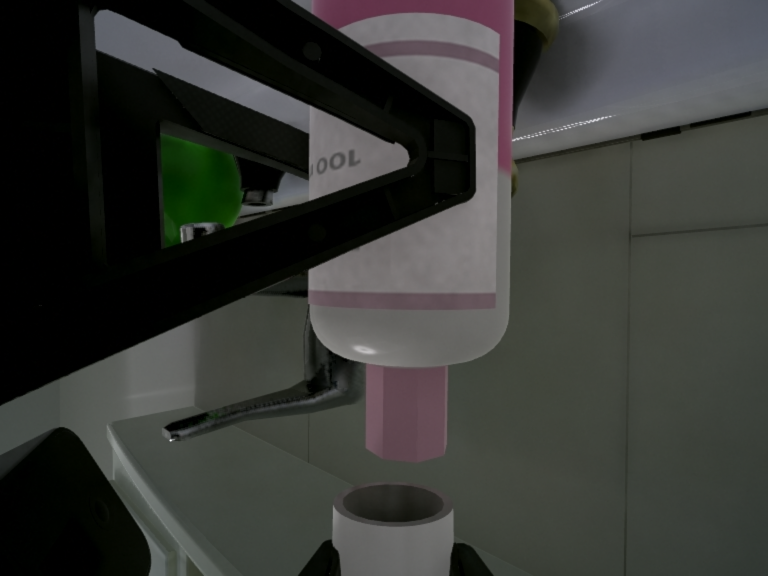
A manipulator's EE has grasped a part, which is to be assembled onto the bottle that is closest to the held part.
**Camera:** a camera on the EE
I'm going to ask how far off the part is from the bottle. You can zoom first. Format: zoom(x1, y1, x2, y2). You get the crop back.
zoom(260, 376, 460, 576)
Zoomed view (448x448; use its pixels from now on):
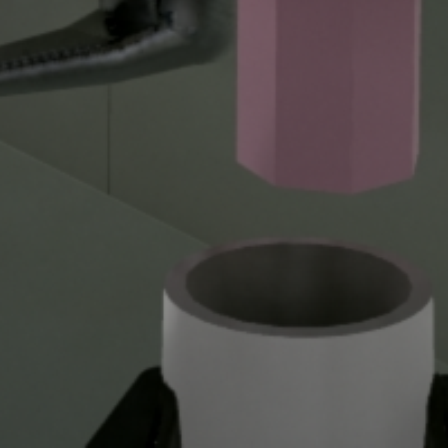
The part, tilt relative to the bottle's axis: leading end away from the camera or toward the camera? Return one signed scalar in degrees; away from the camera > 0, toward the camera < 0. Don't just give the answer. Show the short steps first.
Leading end at (298, 280)
10 mm back along its center line: (297, 400)
If it were straight, that would be at (297, 392)
The difference has a component of 8.6 px toward the camera
At about 6.99 px/mm, that's 8.6 / 6.99 = 1.2 mm
Its back end leans asin(1.2 / 10) = 7° that way, so its leading end points away from the camera
Answer: 7
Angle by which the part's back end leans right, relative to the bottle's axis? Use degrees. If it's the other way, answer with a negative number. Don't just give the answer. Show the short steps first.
Leading end at (298, 280)
10 mm back along its center line: (297, 400)
If it were straight, that would be at (297, 392)
The difference has a component of 0.1 px right
At about 11.37 px/mm, that's 0.1 / 11.37 = 0.0 mm
Its back end leans asin(0.0 / 10) = 0° that way
Answer: 0
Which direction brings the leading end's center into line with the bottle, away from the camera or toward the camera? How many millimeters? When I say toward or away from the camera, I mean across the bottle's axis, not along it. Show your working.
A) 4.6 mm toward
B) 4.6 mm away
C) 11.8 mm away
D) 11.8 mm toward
Leading end at (298, 280), bottle at (329, 156)
Gap along the axis ≈ 6.7 mm
Pushed straight on, it lands at (298, 205)
Its miss has a component of 49.5 px toward the camera
Scale that way ≈ 4.2 px/mm
Offset = 49.5 / 4.2 = 11.8 mm
Answer: C
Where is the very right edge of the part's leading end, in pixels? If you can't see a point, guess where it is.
(432, 283)
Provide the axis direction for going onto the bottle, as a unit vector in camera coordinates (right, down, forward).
[0.01, -1.00, -0.02]
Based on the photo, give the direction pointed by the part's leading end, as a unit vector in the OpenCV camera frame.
[0.01, -0.99, 0.11]
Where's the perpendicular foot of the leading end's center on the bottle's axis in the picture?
(329, 222)
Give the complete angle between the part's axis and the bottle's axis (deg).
7 degrees
